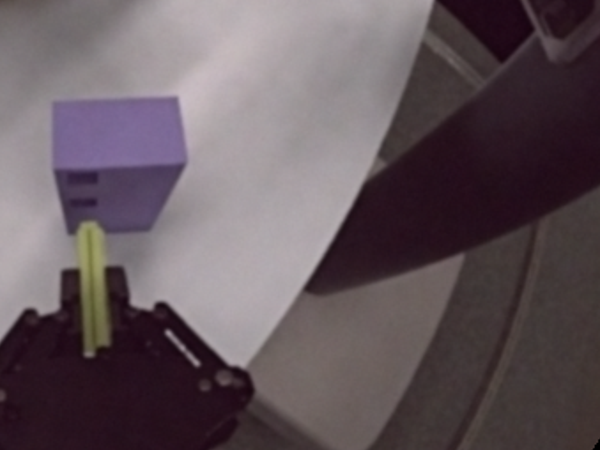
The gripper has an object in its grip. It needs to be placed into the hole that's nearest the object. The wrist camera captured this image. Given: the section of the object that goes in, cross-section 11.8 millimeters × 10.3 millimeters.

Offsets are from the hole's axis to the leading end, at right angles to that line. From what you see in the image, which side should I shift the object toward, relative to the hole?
The left
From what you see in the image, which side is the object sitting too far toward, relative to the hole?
The right
